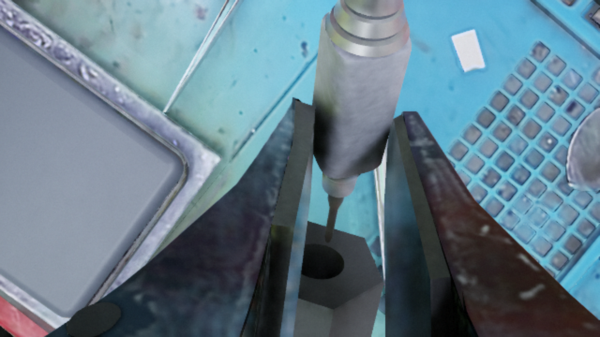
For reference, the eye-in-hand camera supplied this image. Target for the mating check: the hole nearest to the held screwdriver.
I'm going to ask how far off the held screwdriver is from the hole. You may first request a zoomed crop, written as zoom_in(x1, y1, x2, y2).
zoom_in(220, 70, 460, 310)
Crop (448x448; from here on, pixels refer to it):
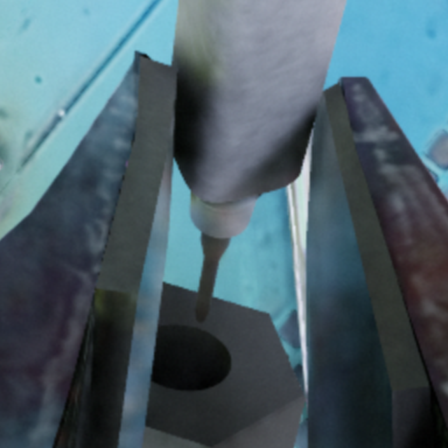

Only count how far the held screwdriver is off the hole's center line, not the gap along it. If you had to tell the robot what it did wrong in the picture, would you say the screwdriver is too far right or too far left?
I'd say it's too far right.

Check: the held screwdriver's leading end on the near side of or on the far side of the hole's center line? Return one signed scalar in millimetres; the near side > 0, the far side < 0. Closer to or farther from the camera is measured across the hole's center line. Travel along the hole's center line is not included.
0.5

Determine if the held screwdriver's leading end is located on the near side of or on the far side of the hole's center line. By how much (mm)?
near side, 0.5 mm

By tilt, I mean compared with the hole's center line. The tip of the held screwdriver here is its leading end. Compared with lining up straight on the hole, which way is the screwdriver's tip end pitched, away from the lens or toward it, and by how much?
Away from the lens, 21°
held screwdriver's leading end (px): [200, 321]
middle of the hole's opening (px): [181, 356]
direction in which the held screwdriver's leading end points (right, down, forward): [-0.06, 0.60, 0.80]
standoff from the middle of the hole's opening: 7.2 mm
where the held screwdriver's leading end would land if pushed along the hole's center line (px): [193, 361]
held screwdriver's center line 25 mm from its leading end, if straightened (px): [226, 167]
